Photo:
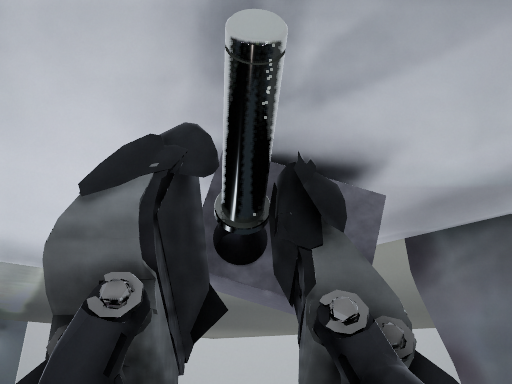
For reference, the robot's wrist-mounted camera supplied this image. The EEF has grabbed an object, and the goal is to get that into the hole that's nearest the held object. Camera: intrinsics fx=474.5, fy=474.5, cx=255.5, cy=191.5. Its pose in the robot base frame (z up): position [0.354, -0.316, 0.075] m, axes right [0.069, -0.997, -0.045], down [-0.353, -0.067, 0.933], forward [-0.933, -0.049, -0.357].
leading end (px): [242, 212]
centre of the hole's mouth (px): [240, 238]
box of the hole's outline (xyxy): [213, 212, 267, 265]
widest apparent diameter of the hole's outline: 54 px
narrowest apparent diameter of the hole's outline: 52 px
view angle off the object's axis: 37 deg
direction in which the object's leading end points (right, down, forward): [-0.07, 0.64, 0.77]
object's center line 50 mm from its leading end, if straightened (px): [254, 126]
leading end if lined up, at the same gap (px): [244, 212]
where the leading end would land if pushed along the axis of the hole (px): [238, 238]

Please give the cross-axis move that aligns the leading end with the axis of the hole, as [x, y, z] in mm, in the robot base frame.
[0.0, -0.5, 0.1]

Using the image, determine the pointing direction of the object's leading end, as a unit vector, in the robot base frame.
[-0.95, -0.01, 0.32]

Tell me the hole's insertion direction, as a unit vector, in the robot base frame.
[-1.00, 0.00, 0.00]

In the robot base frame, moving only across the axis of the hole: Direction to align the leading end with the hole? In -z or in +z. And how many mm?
+z, 0.1 mm

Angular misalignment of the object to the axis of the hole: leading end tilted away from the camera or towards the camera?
towards
